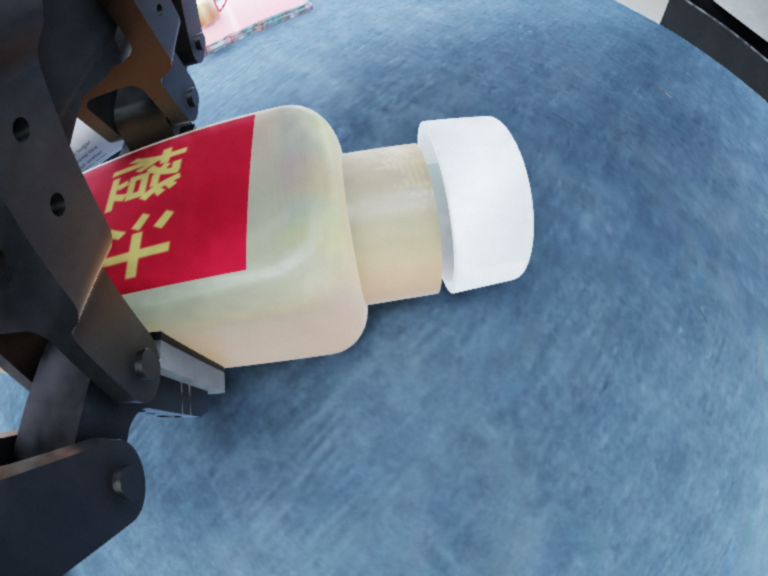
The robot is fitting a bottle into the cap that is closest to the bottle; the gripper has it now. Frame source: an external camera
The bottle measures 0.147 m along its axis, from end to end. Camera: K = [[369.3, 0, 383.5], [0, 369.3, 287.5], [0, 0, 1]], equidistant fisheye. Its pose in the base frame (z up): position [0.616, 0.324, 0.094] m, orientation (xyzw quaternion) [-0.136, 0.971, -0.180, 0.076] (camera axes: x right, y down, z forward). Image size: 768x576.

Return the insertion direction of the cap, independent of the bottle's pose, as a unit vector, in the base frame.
[-0.90, -0.44, 0.00]
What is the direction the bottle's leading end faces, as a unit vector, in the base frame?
[-0.90, -0.44, -0.05]
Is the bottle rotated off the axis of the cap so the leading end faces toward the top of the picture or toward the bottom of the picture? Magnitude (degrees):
Down, 1 deg
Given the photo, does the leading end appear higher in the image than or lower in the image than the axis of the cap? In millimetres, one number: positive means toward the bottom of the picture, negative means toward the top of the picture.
2.1
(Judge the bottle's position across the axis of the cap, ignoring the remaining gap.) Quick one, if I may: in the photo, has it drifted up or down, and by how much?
Down, 2.1 mm
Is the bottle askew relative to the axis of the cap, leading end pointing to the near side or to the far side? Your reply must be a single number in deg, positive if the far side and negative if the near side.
2
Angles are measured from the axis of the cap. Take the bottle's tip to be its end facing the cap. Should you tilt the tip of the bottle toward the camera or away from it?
toward
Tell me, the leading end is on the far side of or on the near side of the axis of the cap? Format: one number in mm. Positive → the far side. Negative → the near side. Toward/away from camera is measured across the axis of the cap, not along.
1.6
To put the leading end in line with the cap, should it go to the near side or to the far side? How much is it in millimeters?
Near side, 1.6 mm
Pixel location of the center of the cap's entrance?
x=435, y=207
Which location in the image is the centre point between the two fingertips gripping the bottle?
x=189, y=288
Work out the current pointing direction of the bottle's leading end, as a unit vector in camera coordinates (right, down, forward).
[0.99, -0.16, 0.01]
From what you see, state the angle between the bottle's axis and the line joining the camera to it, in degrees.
82 deg
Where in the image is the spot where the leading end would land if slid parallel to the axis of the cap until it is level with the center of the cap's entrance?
x=435, y=216
